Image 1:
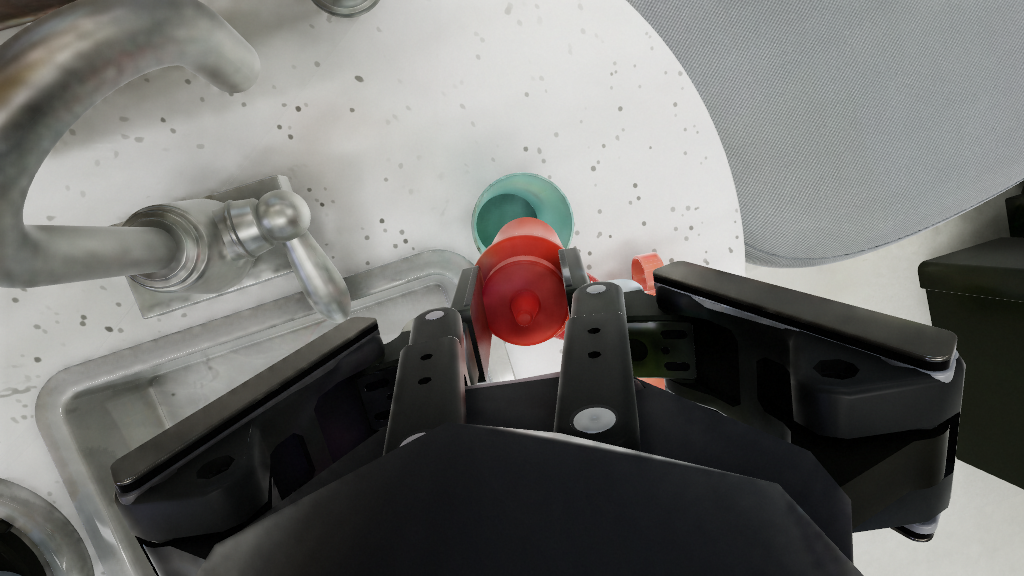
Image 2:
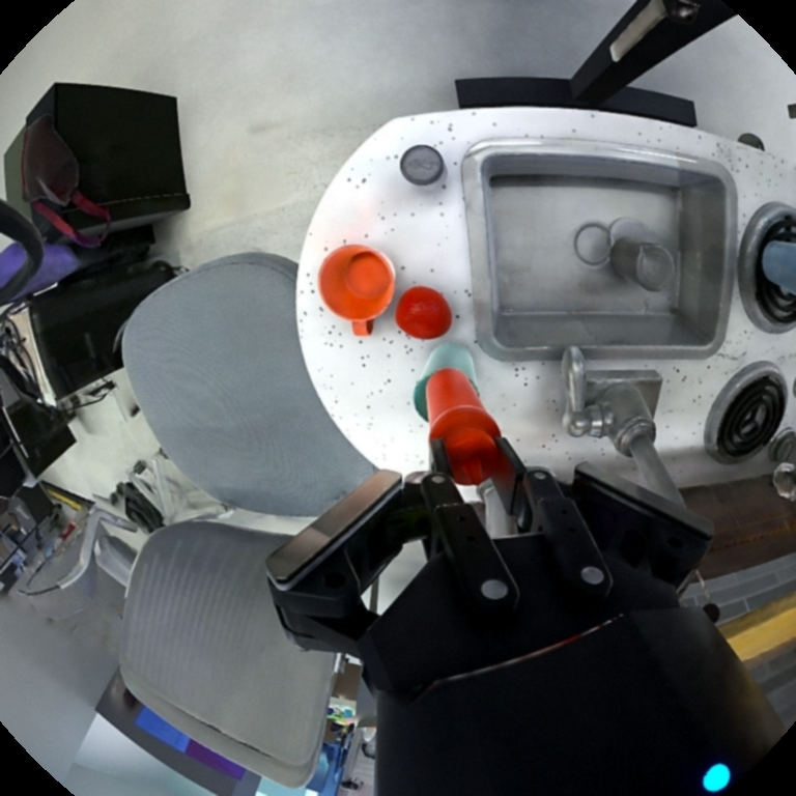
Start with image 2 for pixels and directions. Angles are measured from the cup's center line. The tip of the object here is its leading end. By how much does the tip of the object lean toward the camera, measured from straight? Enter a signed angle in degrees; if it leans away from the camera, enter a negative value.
-7°
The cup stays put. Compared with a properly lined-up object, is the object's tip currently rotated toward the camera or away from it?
The tip is rotated 7° away from the camera.
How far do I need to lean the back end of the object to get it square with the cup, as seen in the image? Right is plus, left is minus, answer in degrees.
-10°
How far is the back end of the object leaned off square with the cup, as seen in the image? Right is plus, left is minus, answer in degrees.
10°
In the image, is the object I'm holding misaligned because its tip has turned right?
No
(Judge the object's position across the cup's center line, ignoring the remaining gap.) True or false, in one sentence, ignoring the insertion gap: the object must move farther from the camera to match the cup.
True, it must move farther from the camera.
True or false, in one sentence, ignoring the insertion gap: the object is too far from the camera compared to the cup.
False, it is not too far from the camera.
